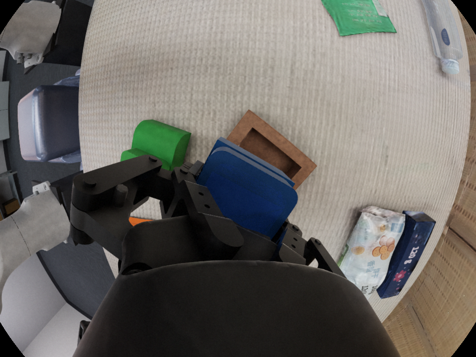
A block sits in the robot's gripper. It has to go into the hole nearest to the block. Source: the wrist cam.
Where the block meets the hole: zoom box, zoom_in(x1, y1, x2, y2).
zoom_in(120, 50, 340, 270)
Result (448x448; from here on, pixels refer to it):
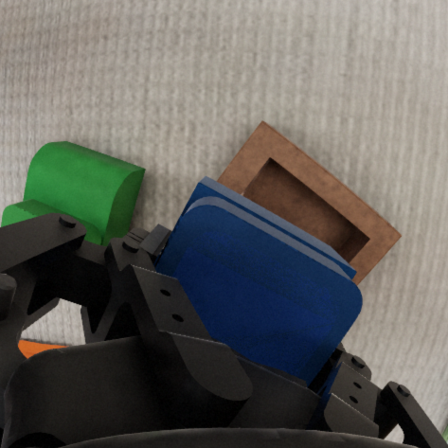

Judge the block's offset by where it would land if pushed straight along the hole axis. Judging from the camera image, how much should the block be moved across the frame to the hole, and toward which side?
16.5 mm toward the right

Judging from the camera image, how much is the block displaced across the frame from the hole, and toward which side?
16.5 mm toward the left

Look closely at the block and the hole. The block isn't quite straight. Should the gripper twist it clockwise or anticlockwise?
clockwise

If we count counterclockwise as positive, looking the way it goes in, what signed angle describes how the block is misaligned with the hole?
8°

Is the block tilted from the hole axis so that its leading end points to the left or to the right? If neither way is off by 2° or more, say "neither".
Left

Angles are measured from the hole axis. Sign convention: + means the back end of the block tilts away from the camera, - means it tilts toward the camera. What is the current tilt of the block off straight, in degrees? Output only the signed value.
-5

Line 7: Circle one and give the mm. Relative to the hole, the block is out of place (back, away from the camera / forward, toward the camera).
Back, away from the camera, 9.6 mm

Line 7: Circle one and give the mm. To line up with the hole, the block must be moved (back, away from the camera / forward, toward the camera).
Forward, toward the camera, 9.6 mm

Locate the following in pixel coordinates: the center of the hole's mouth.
(281, 247)

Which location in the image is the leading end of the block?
(234, 273)

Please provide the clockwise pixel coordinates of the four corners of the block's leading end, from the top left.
(205, 175), (331, 246), (259, 358), (140, 299)

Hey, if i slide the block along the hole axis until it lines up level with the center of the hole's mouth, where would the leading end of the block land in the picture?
(244, 252)

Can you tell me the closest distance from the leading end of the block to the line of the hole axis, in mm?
19.1 mm
